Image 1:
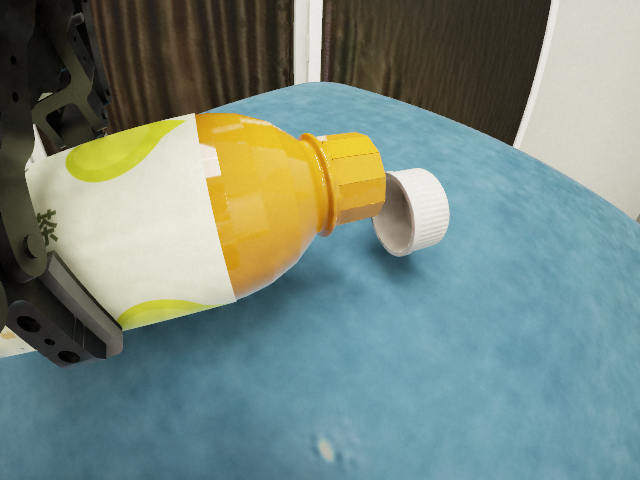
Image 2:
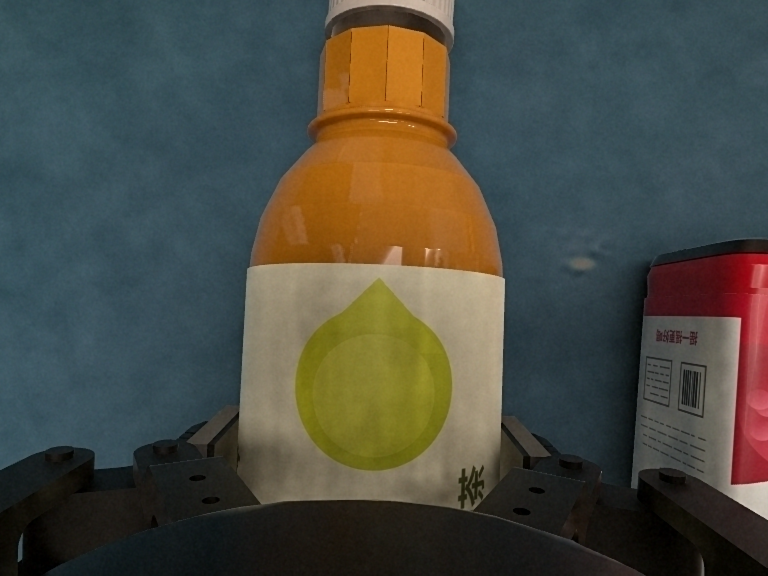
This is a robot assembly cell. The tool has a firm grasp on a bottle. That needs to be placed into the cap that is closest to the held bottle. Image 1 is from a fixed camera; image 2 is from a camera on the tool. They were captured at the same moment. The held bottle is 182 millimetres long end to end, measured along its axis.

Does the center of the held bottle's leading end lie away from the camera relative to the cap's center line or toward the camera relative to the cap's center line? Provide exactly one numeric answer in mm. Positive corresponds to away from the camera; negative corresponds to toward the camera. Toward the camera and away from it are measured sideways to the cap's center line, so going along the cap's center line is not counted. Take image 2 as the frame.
-24.9
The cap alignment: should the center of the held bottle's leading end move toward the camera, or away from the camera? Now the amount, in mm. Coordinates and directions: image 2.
away, 24.9 mm
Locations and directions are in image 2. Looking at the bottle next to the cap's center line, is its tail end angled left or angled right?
right
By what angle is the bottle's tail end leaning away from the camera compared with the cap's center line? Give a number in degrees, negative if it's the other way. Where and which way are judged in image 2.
-1
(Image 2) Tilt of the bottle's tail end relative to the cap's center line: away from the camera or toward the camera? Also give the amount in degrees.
toward, 1°
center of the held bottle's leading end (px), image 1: (361, 175)
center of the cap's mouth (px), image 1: (389, 215)
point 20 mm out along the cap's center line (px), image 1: (351, 223)
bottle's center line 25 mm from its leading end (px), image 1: (303, 186)
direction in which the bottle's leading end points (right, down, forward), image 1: [0.92, -0.24, 0.31]
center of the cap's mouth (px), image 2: (388, 41)
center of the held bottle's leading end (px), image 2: (385, 60)
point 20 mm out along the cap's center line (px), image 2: (384, 102)
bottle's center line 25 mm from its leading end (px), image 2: (381, 149)
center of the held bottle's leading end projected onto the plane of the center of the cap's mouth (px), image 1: (398, 169)
